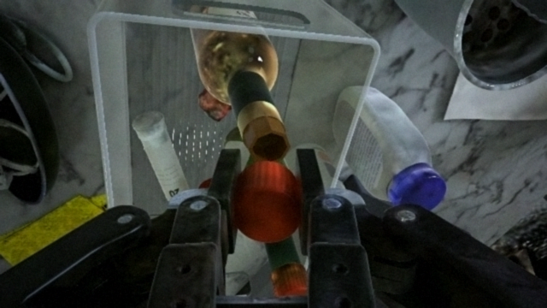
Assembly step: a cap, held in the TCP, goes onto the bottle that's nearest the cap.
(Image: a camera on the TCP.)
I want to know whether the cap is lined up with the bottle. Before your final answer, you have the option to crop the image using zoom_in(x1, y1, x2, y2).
zoom_in(180, 110, 340, 270)
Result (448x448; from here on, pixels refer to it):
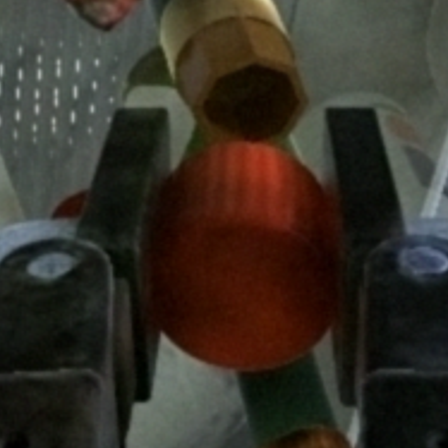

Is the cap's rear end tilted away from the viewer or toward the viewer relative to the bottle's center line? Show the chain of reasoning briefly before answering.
Leading end at (243, 215)
20 mm back along its center line: (244, 305)
If it were straight, that would be at (278, 324)
The difference has a component of 25.3 px toward the viewer
At about 5.66 px/mm, that's 25.3 / 5.66 = 4.5 mm
Its rear end leans asin(4.5 / 20) = 13° that way, so its leading end points away from the viewer
Answer: toward

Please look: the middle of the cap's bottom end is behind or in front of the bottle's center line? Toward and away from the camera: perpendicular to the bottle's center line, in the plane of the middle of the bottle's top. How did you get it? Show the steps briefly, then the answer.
Leading end at (243, 215), bottle at (250, 106)
Gap along the axis ≈ 27.5 mm
Pushed straight on, it lands at (205, 98)
Its miss has a component of 22.3 px toward the viewer
Scale that way ≈ 5.12 px/mm
Offset = 22.3 / 5.12 = 4.4 mm
Answer: in front

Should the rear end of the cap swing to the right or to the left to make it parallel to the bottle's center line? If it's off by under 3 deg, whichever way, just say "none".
right

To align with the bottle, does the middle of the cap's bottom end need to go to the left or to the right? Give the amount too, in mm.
6.1 mm right

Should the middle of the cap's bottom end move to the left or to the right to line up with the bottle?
right

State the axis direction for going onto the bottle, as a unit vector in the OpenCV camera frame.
[-0.22, -0.59, 0.78]

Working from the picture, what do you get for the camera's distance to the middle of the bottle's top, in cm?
17.0 cm

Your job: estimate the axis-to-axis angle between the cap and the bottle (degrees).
16
